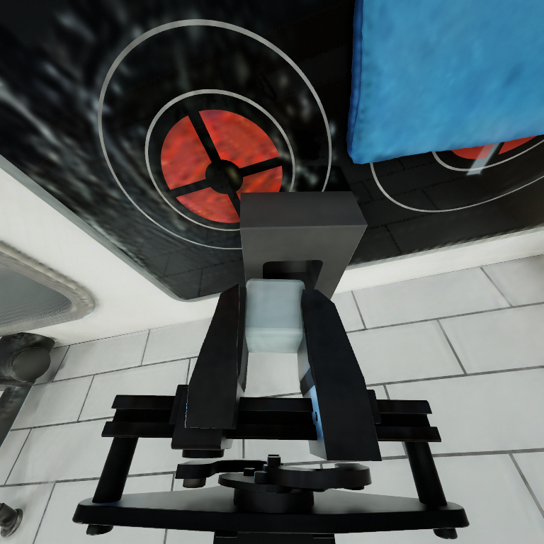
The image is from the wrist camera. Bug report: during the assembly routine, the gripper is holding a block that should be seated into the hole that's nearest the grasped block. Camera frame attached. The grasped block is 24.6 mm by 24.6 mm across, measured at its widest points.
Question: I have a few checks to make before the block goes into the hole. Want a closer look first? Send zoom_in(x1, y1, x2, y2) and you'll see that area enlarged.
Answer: zoom_in(170, 190, 350, 370)
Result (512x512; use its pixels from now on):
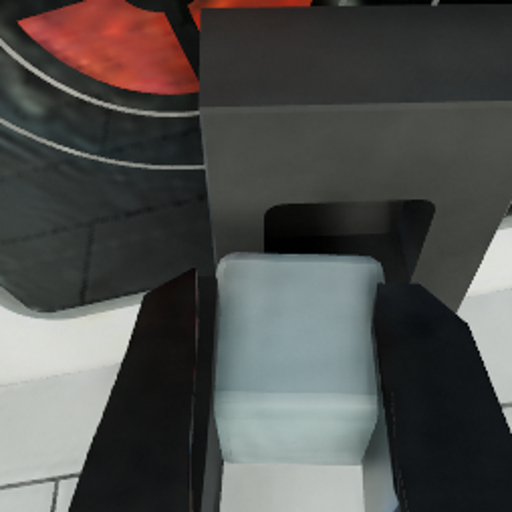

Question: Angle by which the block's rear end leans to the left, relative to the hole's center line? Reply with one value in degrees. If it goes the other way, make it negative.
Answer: 5

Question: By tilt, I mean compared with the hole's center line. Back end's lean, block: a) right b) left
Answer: b

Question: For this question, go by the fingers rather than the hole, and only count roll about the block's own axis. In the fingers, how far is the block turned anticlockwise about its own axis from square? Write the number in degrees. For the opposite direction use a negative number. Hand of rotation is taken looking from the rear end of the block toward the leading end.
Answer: 0
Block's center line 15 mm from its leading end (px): [297, 378]

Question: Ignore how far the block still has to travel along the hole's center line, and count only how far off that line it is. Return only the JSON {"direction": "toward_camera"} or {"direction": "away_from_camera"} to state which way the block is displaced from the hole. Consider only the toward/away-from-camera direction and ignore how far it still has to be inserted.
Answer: {"direction": "toward_camera"}

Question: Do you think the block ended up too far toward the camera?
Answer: Yes
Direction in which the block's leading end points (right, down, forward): [0.01, -0.81, 0.58]
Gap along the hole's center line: 13.6 mm
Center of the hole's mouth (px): [343, 252]
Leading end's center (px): [297, 290]

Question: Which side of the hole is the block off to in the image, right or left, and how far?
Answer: Left, 8.7 mm

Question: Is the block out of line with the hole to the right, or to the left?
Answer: left

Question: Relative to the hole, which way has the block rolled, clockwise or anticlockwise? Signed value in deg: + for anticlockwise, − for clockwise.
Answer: 0
